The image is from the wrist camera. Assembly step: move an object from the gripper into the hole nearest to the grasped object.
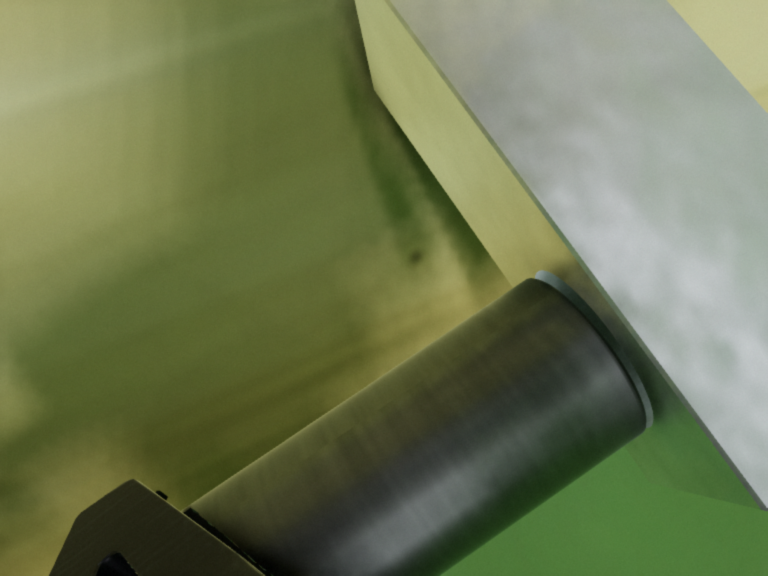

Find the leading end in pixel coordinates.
(582, 353)
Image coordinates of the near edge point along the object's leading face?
(606, 337)
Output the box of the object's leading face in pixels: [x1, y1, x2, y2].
[525, 276, 649, 432]
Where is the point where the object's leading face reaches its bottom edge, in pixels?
(642, 432)
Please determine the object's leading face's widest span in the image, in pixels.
193
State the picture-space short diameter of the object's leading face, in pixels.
50
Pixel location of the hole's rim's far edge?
(572, 359)
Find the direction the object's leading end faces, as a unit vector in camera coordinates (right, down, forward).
[0.83, -0.55, 0.07]
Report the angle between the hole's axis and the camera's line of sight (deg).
75.8
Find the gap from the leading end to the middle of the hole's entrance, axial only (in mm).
2
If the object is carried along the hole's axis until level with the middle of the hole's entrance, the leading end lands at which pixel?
(594, 345)
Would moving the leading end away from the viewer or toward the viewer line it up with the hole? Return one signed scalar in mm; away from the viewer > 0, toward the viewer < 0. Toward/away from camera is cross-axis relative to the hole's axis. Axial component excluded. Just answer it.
+4
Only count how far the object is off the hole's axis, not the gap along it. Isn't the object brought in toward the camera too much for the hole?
Yes
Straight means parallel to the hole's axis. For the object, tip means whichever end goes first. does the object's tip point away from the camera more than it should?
yes
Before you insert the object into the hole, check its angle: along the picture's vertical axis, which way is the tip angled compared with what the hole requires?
Up
